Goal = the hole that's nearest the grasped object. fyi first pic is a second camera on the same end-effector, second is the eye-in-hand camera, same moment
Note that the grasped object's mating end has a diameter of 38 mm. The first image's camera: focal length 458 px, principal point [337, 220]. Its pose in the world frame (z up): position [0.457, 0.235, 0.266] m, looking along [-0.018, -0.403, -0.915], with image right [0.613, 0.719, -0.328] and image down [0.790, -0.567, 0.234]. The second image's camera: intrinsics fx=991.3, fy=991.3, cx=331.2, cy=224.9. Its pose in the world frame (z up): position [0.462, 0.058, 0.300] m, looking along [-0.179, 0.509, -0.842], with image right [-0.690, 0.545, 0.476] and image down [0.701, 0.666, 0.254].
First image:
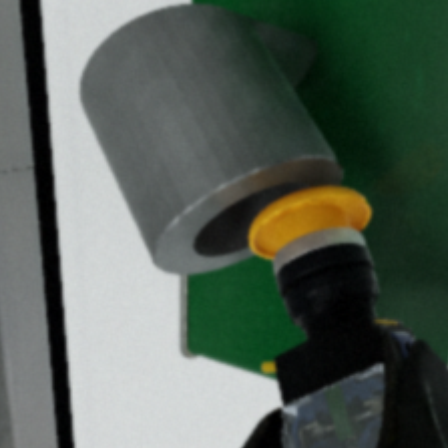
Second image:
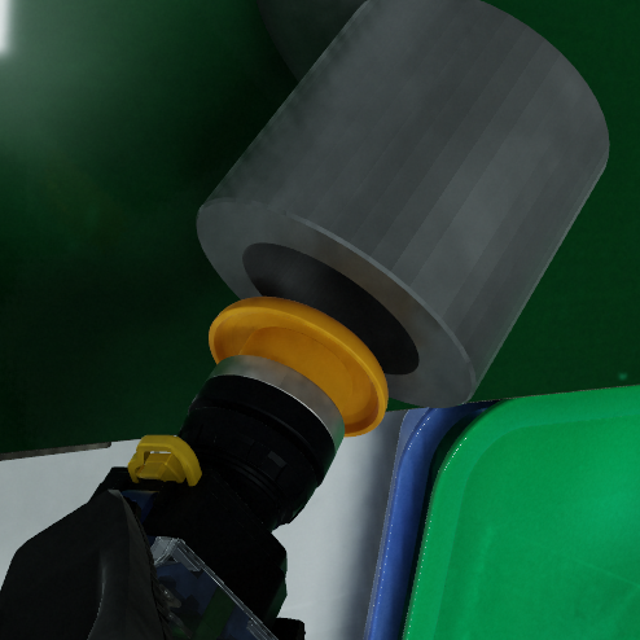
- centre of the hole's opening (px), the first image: [255, 221]
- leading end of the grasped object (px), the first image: [307, 215]
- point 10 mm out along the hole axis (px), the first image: [271, 249]
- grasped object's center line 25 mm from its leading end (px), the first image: [329, 289]
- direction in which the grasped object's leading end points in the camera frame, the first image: [-0.29, -0.85, 0.45]
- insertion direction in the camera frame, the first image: [-0.50, -0.82, 0.27]
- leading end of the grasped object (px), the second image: [305, 353]
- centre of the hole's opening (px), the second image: [328, 311]
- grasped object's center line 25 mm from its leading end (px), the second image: [249, 456]
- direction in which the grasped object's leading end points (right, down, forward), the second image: [0.39, -0.67, 0.63]
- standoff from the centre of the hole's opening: 0.5 cm
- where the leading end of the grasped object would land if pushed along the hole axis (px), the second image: [318, 335]
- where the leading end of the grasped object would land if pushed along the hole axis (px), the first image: [300, 203]

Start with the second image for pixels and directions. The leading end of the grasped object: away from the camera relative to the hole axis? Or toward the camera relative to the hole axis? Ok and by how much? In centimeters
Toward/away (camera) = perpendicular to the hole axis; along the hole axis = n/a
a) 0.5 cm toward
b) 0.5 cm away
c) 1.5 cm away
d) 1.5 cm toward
c

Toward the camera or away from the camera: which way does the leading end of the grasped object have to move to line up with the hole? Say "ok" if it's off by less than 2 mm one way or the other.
toward

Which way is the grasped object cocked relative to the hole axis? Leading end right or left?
left

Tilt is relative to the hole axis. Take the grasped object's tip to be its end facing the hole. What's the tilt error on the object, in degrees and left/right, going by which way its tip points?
5° left

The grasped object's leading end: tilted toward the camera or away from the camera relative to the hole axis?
away

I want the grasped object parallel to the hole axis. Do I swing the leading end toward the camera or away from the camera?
toward

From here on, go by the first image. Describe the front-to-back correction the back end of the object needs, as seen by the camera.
Leaning away from the camera
